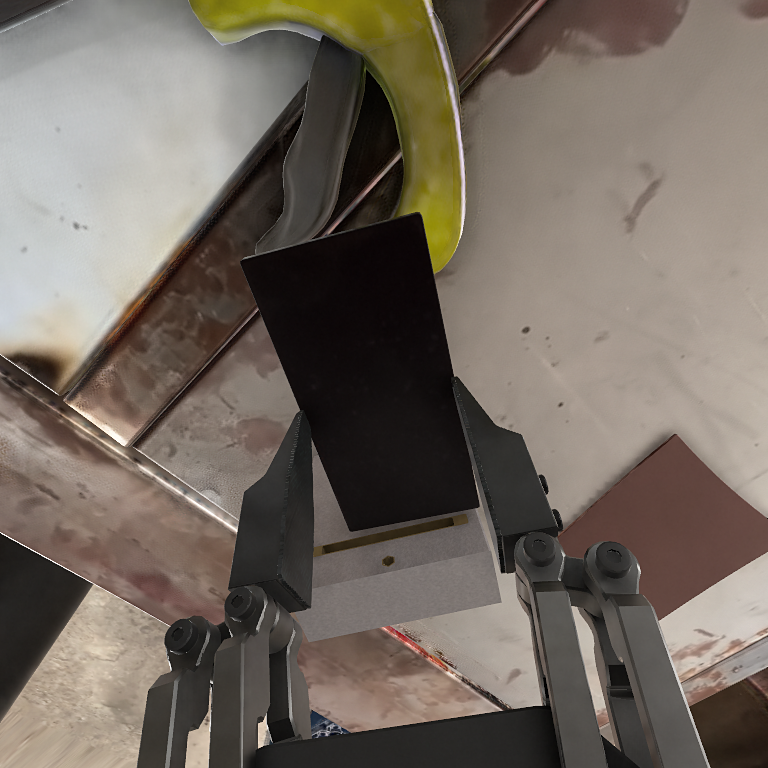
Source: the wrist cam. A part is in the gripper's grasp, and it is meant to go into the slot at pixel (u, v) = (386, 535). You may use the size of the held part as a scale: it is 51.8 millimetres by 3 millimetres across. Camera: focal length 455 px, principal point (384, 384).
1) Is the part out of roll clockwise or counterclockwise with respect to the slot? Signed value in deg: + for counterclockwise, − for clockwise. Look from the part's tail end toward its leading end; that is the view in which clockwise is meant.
-2
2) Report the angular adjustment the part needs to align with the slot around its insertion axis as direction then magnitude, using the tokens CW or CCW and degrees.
CCW 2
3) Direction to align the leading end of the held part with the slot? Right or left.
Left
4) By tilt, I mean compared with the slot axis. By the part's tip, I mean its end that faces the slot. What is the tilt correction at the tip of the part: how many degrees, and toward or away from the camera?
5° toward the camera
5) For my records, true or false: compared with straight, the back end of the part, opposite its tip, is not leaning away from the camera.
True
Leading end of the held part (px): (413, 517)
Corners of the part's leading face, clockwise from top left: (350, 527), (478, 502), (480, 508), (349, 533)
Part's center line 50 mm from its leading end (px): (382, 414)
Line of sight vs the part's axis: 44°
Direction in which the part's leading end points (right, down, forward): [0.24, 0.84, 0.49]
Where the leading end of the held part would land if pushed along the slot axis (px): (416, 527)
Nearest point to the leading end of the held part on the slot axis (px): (383, 526)
